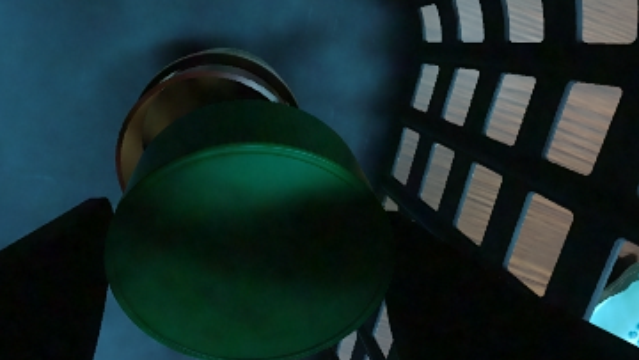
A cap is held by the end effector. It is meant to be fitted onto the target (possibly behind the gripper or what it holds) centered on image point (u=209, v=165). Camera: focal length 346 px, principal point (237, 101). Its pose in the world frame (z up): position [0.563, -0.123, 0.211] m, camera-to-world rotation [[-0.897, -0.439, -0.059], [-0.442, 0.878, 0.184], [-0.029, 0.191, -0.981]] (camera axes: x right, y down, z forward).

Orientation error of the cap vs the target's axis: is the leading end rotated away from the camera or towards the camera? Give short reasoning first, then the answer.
If it were straight, the cap would be seen about 28° from end-on
It's seen about 38° from end-on
Its back end leans 38 - 28 = 10° away from the camera, so its leading end points towards the camera
Final answer: Towards
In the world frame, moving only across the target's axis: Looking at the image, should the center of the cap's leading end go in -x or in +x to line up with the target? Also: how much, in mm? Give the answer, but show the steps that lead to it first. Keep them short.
Move right ≈ -12.8 mm, along [-0.95, -0.32, 0.00]
Move away from the camera ≈ -8.1 mm, along [-0.32, 0.95, 0.00]
x: -12.8 × -0.95 + -8.1 × -0.32 = 14.8 mm
Final answer: 14.8 mm +x
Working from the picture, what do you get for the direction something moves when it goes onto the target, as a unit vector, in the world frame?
[0.00, 0.00, -1.00]
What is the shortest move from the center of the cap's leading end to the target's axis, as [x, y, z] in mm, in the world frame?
[14.7, -3.5, 0.0]
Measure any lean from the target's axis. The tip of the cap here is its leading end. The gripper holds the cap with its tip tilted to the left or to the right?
The tip is tilted to the left.
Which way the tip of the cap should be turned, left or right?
It should be turned to the right.
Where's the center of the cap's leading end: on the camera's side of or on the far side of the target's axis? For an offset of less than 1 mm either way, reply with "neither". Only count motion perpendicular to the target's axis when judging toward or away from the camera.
Far side
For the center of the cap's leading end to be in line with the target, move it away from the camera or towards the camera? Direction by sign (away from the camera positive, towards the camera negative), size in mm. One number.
-8.1
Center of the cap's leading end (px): (247, 207)
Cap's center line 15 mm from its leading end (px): (248, 246)
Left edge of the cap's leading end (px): (130, 195)
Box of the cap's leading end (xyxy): [130, 99, 363, 292]
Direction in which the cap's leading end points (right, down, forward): [0.00, -0.36, 0.93]
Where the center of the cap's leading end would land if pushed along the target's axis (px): (247, 194)
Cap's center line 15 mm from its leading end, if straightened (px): (246, 237)
